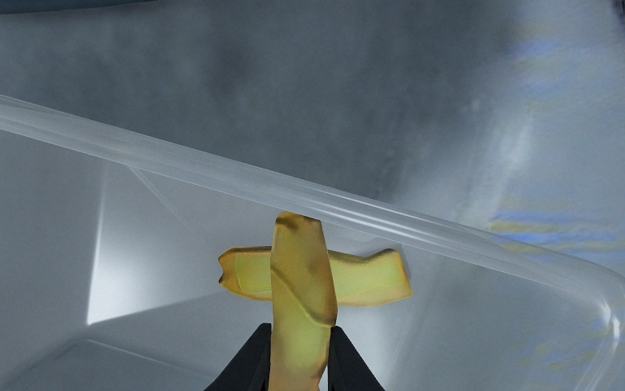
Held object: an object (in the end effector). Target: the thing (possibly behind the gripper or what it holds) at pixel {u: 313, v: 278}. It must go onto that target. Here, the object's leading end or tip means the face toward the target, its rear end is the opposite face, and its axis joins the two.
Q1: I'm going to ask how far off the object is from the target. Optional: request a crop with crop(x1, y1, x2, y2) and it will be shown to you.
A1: crop(110, 11, 490, 391)
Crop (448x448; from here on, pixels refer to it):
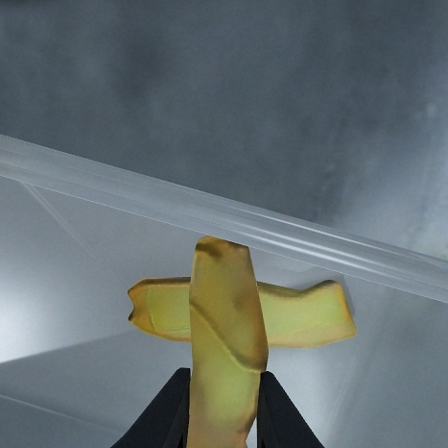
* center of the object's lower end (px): [225, 377]
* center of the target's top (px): [239, 315]
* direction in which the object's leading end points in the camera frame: [-0.01, -0.35, 0.94]
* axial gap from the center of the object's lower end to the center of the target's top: 30.3 mm
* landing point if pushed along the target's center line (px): [237, 320]
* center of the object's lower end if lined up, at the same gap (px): [227, 371]
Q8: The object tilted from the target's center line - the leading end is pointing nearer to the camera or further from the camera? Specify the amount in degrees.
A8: 6 degrees nearer
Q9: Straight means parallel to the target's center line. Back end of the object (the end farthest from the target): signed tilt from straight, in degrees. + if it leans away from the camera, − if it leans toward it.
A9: 6°
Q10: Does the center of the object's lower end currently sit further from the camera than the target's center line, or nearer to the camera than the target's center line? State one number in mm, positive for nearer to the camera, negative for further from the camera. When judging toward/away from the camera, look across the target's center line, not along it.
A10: -1.9
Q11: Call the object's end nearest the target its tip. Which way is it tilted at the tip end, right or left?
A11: left
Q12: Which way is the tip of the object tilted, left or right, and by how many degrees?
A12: Left, 7 degrees
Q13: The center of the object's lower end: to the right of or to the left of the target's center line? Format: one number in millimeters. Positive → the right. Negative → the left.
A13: -0.3
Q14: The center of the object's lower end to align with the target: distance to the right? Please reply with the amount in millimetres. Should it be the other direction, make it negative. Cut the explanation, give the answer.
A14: 0.3
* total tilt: 9 degrees
